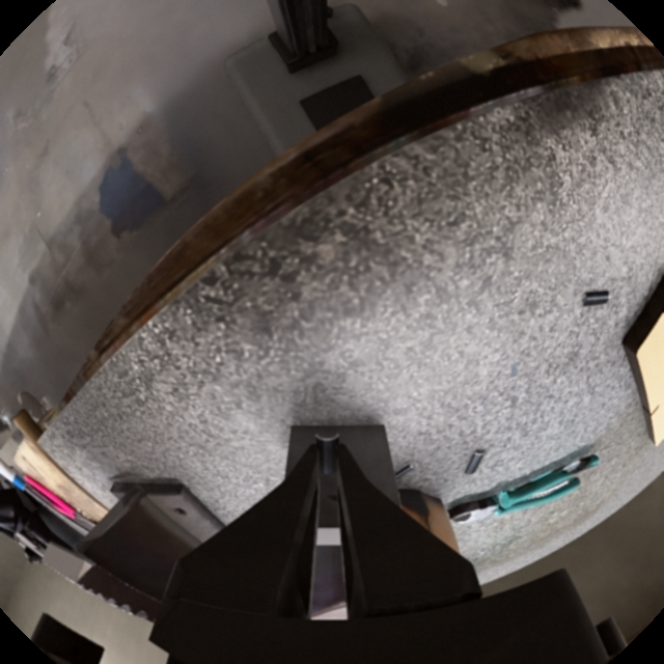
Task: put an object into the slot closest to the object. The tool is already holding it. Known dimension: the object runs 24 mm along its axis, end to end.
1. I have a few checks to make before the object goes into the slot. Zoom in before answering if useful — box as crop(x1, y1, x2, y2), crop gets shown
crop(280, 410, 390, 520)
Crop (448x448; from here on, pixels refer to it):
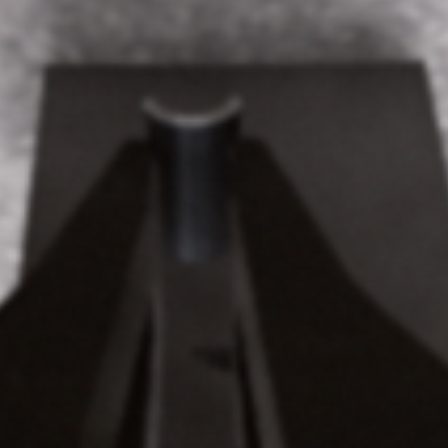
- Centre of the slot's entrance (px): [233, 359]

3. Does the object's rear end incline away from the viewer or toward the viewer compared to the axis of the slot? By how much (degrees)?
4.3° toward
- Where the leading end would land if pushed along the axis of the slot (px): [197, 344]
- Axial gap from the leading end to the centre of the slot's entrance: 1.8 cm
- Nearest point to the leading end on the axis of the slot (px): [237, 268]
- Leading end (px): [197, 252]

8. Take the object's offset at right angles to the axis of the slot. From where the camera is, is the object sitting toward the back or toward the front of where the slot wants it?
back

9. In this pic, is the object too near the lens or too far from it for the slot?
Too far
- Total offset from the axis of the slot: 0.5 cm
